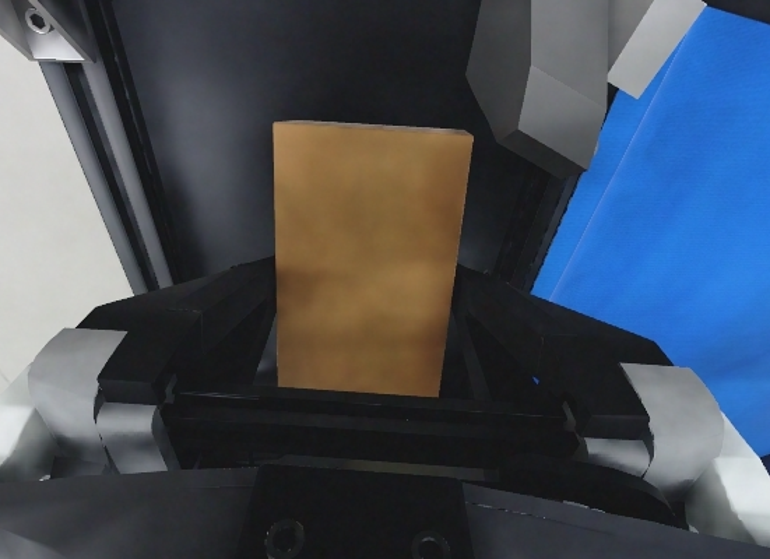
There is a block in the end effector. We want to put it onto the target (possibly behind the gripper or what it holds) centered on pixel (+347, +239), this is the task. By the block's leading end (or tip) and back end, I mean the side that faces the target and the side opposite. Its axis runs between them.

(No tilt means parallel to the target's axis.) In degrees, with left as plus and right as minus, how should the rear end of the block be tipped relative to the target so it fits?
-4.2°
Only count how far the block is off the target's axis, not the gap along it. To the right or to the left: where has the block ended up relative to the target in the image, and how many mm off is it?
To the right, 9 mm
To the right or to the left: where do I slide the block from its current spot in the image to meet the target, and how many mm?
To the left, 9 mm
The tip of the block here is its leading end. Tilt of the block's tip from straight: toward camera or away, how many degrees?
Away, 21.9°
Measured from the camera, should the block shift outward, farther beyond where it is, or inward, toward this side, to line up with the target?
Outward
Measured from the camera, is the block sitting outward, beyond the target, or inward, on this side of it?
Inward
